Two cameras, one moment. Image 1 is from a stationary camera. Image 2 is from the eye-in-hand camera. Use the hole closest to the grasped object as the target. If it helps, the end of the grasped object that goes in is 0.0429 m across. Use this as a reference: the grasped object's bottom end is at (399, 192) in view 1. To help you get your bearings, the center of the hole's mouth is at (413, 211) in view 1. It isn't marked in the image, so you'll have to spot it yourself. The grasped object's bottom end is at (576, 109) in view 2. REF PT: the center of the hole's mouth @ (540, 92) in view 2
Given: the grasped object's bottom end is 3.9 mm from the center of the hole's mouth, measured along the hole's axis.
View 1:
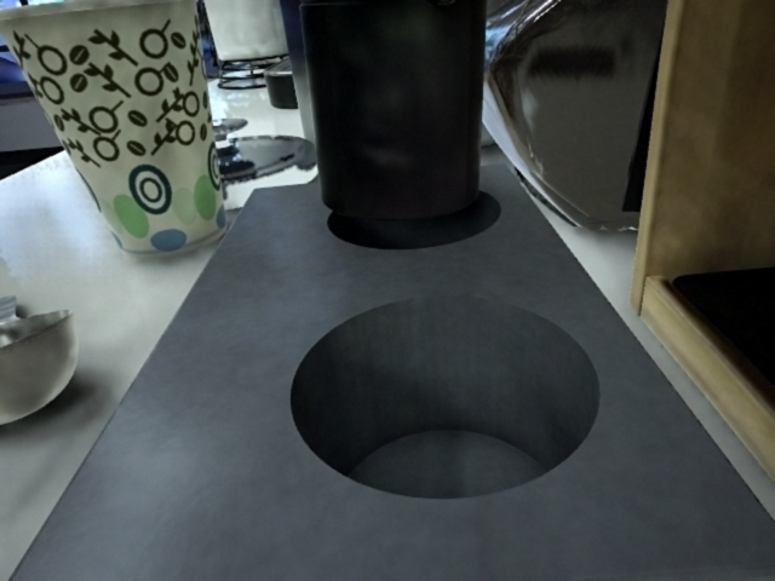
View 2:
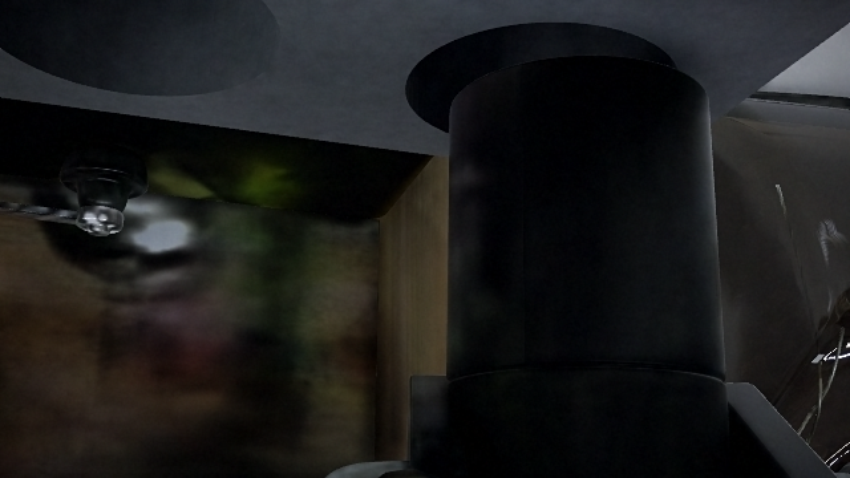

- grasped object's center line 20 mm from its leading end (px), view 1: (396, 117)
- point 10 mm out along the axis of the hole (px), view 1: (410, 175)
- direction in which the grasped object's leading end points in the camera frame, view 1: [0.04, 0.87, 0.49]
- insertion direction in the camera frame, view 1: [0.10, 0.86, 0.50]
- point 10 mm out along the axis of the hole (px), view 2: (541, 146)
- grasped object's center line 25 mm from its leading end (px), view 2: (580, 253)
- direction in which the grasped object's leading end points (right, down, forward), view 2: [0.02, -0.96, 0.27]
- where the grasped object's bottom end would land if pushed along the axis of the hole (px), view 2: (576, 88)
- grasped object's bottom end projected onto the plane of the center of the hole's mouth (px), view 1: (400, 206)

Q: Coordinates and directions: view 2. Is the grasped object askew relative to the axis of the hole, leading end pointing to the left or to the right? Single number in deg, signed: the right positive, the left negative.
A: 1

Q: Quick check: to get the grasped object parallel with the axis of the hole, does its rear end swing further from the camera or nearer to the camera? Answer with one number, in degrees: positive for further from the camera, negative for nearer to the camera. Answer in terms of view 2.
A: -3

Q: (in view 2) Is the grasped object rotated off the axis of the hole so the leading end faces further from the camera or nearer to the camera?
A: nearer

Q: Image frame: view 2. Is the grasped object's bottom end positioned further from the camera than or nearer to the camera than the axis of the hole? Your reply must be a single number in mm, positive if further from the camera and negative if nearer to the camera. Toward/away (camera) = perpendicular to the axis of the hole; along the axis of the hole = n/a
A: -0.6

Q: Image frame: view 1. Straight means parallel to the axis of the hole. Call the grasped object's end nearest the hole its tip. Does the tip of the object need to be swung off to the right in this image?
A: Yes.

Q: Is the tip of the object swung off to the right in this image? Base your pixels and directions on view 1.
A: No.
